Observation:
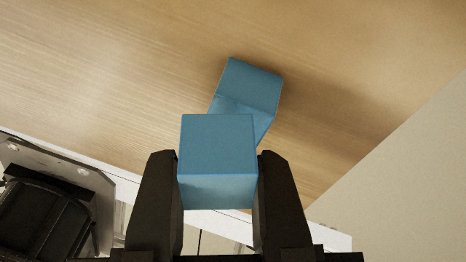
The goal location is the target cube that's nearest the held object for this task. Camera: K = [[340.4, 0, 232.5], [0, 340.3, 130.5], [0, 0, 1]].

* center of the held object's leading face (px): [217, 134]
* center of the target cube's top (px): [234, 126]
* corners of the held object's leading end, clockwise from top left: [181, 113], [253, 112], [248, 152], [186, 152]
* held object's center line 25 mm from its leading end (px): [218, 185]
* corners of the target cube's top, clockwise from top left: [212, 93], [276, 117], [253, 153], [198, 133]
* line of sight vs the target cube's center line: 50°
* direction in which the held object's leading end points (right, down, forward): [-0.03, -0.79, 0.62]
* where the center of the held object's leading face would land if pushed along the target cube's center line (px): [225, 111]
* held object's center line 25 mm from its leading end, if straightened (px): [201, 183]

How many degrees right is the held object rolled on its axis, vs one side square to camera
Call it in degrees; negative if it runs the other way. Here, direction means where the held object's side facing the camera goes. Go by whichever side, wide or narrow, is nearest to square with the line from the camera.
0

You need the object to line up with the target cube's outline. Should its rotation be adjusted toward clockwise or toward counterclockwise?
It should be adjusted toward clockwise.

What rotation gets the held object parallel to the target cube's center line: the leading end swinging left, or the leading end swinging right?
right

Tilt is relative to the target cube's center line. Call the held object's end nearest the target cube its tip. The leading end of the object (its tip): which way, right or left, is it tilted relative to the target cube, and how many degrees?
Left, 15°

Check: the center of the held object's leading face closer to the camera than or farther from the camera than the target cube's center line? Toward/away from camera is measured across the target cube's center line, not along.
closer

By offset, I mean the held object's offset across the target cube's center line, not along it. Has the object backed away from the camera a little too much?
No

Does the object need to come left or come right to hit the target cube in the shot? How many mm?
Right, 6.2 mm
